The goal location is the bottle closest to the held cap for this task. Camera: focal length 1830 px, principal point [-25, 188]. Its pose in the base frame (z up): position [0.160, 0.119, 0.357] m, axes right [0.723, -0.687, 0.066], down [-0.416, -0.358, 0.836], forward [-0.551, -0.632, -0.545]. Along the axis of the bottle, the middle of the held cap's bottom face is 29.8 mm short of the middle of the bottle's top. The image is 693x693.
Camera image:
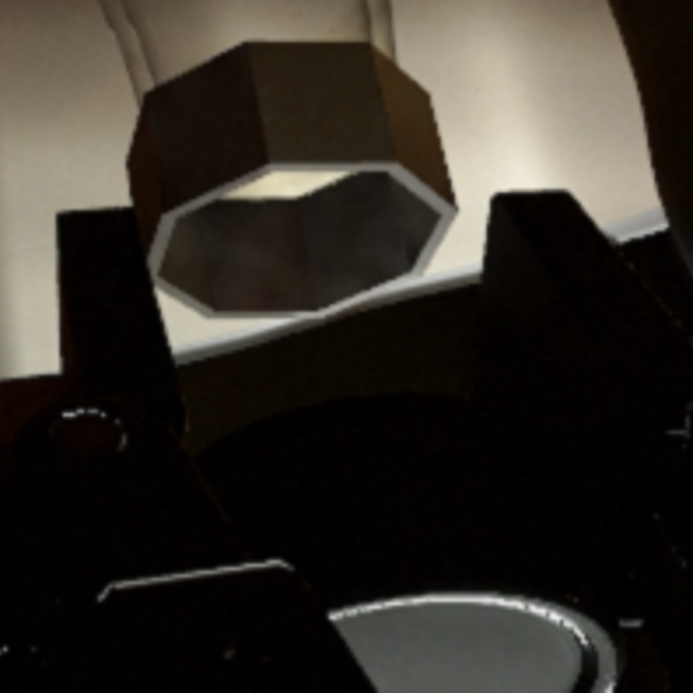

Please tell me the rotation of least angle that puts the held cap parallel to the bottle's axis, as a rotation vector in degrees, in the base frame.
[6, -6, 0]
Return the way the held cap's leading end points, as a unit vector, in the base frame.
[-0.10, -0.11, -0.99]
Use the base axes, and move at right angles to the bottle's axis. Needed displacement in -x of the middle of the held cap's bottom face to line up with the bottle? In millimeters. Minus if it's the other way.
3.8
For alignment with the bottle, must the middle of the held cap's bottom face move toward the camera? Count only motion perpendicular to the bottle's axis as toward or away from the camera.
No
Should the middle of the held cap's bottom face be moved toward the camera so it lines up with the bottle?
No
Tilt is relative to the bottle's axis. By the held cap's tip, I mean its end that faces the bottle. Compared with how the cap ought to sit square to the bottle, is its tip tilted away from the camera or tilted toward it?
Away from the camera
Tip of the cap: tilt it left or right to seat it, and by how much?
Right by 2°
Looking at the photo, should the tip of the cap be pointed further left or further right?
It should be pointed further right.
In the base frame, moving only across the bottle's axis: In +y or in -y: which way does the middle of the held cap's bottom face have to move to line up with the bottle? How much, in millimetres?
6.2 mm -y
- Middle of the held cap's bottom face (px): [350, 509]
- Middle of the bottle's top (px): [297, 245]
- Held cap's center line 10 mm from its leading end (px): [375, 618]
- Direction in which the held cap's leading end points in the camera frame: [-0.06, -0.75, 0.66]
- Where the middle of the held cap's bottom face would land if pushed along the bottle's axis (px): [292, 206]
